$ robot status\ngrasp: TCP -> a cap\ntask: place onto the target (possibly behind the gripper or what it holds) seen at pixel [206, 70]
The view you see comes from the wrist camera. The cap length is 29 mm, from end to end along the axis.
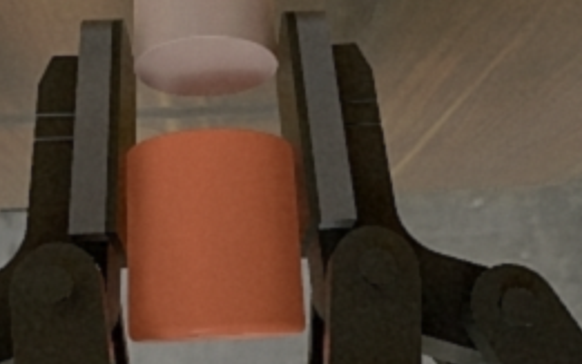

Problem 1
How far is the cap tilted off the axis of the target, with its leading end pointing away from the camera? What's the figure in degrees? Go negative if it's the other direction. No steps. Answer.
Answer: -1

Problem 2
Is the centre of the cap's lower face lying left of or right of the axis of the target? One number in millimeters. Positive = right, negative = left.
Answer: 0

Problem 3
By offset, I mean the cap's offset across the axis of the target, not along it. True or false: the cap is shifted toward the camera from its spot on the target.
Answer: False

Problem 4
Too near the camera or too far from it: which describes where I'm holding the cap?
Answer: Too far from it.

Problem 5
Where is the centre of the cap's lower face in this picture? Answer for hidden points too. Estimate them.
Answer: (209, 154)

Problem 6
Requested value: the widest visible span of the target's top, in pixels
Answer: 145

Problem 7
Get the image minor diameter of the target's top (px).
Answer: 60

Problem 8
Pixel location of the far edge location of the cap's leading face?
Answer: (210, 176)

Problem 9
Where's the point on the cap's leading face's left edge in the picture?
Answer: (127, 158)

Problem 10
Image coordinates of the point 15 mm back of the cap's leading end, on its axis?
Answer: (213, 246)

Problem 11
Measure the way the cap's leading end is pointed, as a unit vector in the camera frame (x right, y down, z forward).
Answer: [-0.05, -0.94, 0.32]

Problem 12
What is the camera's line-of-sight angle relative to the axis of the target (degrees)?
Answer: 66

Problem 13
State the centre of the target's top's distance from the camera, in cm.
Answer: 11.5 cm

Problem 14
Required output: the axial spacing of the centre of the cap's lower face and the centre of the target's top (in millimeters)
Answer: 14

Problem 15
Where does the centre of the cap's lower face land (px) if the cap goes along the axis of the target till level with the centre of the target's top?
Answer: (206, 77)
